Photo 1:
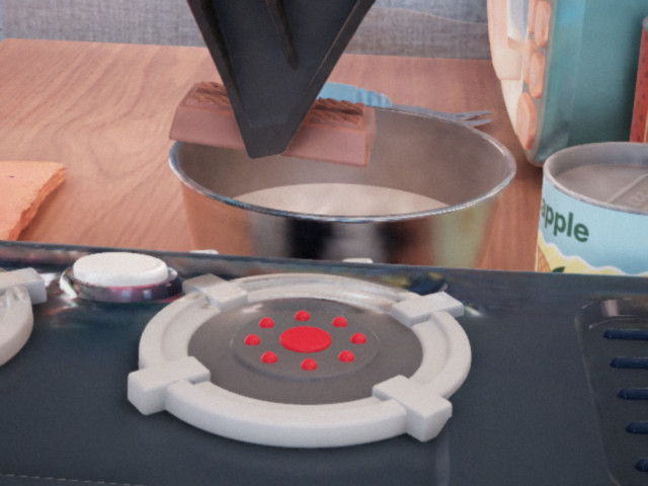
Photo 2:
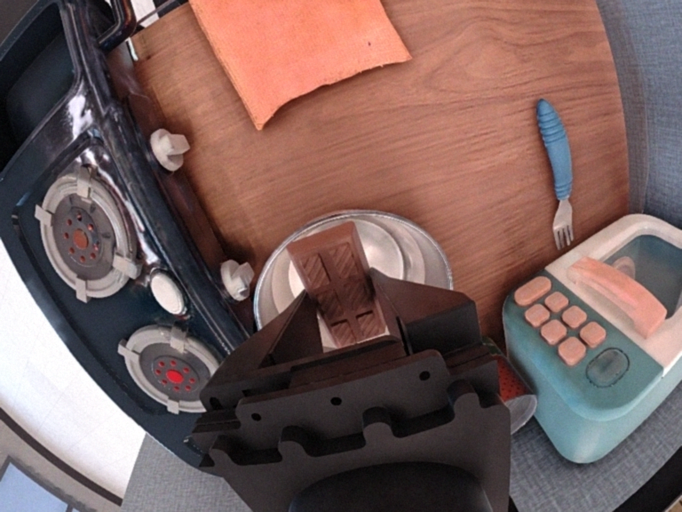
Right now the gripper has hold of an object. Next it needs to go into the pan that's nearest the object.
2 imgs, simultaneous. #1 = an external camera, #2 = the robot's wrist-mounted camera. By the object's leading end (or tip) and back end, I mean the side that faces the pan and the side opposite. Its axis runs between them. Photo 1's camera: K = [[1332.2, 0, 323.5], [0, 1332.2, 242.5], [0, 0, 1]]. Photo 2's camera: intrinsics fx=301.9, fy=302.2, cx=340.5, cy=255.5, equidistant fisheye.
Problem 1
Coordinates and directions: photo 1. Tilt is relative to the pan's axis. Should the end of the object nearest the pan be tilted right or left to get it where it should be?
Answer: right
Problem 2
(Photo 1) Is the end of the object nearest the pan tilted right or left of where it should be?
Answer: left
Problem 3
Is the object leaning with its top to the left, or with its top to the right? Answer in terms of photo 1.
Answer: Top to the right
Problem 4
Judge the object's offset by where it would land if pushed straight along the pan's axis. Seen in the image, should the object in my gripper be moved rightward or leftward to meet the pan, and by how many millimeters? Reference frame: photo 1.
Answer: Rightward, 23.3 mm
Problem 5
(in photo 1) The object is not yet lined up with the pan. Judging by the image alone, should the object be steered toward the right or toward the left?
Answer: Toward the right
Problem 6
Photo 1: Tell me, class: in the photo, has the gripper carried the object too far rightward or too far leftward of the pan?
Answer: It has carried it too far leftward.
